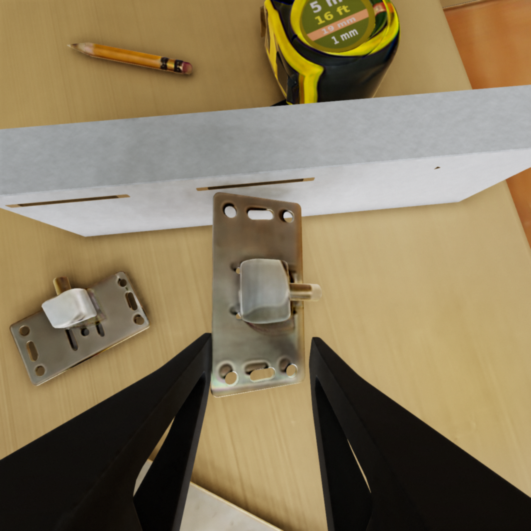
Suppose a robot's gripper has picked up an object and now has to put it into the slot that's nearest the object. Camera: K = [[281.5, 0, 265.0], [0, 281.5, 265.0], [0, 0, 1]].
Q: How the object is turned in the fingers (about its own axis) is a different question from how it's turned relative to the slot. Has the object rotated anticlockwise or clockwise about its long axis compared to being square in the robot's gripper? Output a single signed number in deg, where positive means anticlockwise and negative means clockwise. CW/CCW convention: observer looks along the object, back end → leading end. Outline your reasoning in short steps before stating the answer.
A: Across its leading end, its midline runs from (213, 191) to (298, 202)
Square in the fingers, that would run from (213, 198) to (304, 196)
So it's rolled about 23° clockwise
Final answer: -23

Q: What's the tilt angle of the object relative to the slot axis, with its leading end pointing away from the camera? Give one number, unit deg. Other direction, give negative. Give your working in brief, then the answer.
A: If it were straight, the object would be seen about 70° from end-on
It's seen about 71° from end-on
Its back end leans 71 - 70 = 1° further from the camera, so its leading end points nearer to the camera
Final answer: -1

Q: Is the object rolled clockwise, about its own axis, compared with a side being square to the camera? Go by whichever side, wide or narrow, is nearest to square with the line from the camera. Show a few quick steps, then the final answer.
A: Across its leading end, its midline runs from (213, 191) to (298, 202)
Square to the camera, that would run from (213, 197) to (304, 196)
So it's rolled about 22° clockwise
Final answer: yes

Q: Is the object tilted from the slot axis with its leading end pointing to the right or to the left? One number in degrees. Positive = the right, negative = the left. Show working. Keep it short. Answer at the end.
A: Leading end at (259, 197)
50 mm back along its center line: (260, 319)
If it were straight, that would be at (271, 318)
The difference has a component of 10.5 px to the left
At about 2.51 px/mm, that's 10.5 / 2.51 = 4.2 mm
Its back end leans asin(4.2 / 50) = 5° that way, so its leading end points to the right
Final answer: 5

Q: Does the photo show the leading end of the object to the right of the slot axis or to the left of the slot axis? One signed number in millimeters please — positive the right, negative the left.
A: 0.8

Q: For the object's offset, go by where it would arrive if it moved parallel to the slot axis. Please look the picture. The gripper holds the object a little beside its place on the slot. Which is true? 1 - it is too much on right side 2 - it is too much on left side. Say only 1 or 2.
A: 1

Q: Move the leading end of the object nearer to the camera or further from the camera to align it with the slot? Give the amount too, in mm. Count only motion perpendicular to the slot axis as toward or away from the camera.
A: 0.0 mm

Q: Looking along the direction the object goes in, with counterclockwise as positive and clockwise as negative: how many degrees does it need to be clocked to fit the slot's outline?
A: 22°

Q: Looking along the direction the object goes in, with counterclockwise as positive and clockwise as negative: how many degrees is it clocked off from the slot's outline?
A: -22°
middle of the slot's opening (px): (255, 184)
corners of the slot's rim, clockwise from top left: (207, 187), (303, 178), (302, 181), (208, 189)
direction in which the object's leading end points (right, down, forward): [-0.01, -1.00, 0.09]
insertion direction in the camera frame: [-0.10, -0.99, 0.11]

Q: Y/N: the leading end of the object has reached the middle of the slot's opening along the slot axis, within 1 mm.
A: no
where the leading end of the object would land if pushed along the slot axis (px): (257, 184)
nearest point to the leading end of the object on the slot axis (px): (257, 197)
